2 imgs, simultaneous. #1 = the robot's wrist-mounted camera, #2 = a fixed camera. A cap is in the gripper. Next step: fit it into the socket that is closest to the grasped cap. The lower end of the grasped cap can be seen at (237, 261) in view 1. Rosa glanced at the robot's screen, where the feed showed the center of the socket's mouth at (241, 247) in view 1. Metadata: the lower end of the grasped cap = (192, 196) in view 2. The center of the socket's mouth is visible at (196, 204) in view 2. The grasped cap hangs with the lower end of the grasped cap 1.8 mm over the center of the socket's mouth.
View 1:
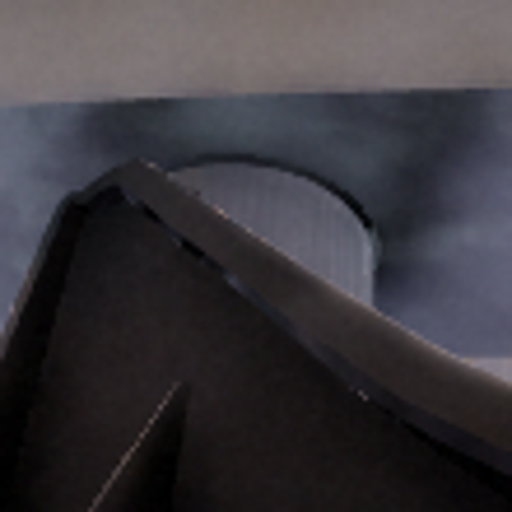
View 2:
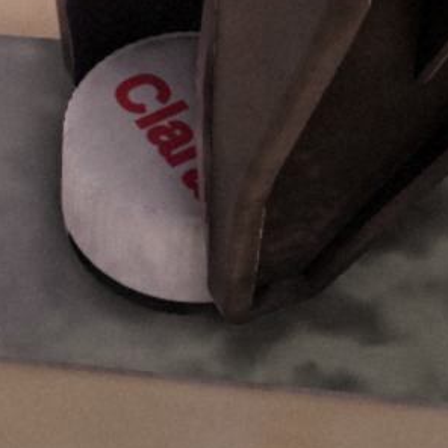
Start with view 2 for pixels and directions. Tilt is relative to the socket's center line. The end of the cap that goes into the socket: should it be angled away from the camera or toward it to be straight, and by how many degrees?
Away from the camera, 2°
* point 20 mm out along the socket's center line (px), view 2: (193, 97)
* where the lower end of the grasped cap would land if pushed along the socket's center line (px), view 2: (193, 205)
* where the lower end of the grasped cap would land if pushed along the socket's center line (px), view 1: (238, 248)
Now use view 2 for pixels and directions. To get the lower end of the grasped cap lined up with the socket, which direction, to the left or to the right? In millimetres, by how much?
0 mm
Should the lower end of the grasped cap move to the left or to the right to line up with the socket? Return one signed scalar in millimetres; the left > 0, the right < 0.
0
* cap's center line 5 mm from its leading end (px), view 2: (194, 169)
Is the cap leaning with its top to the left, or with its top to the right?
Top to the right
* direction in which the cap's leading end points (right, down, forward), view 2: [0.03, 0.67, 0.74]
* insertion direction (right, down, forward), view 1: [0.08, -0.78, 0.62]
